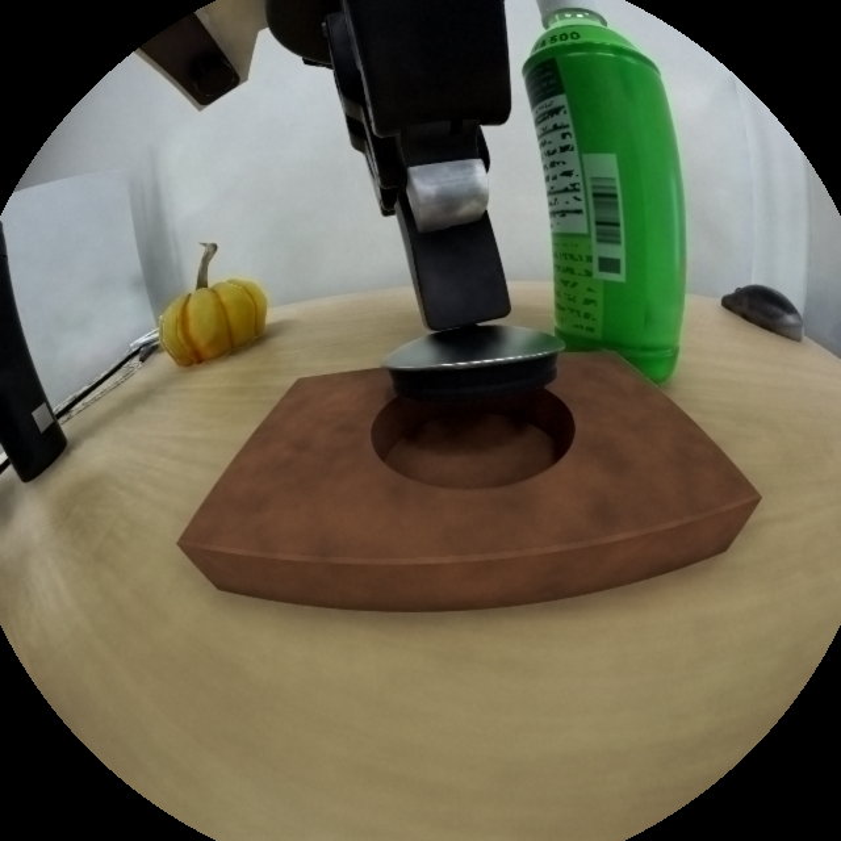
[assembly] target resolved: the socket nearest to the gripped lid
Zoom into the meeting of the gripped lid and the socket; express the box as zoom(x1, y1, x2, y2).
zoom(290, 220, 720, 650)
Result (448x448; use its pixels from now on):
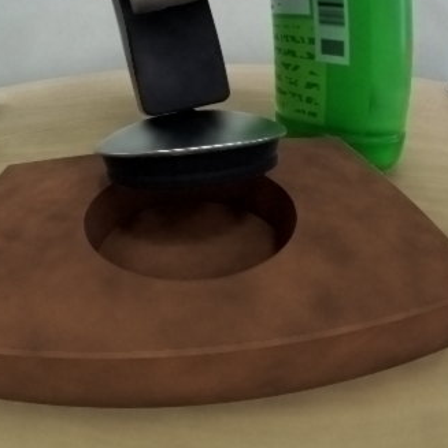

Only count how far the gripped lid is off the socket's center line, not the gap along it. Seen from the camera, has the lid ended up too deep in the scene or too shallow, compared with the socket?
Too deep

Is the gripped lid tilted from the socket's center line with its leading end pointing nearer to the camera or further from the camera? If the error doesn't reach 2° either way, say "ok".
Nearer

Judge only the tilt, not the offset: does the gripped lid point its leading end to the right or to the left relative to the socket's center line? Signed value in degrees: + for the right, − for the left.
3

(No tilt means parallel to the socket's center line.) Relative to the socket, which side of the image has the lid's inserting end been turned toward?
Right

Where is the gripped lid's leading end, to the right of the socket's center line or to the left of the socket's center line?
Right

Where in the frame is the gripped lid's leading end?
(192, 165)

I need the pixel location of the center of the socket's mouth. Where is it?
(189, 205)

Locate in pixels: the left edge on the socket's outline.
(86, 210)

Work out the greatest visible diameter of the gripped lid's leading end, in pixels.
172 px

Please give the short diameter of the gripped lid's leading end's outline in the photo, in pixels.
37 px

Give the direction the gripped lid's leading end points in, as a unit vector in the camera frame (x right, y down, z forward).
[0.14, 0.94, 0.31]

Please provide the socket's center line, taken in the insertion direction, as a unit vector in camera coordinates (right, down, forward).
[0.12, 0.85, 0.52]

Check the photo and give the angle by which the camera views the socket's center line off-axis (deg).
58°

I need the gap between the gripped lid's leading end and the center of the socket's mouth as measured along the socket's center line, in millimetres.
5.4 mm

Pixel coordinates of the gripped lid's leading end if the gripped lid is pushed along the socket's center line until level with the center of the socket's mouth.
(193, 182)
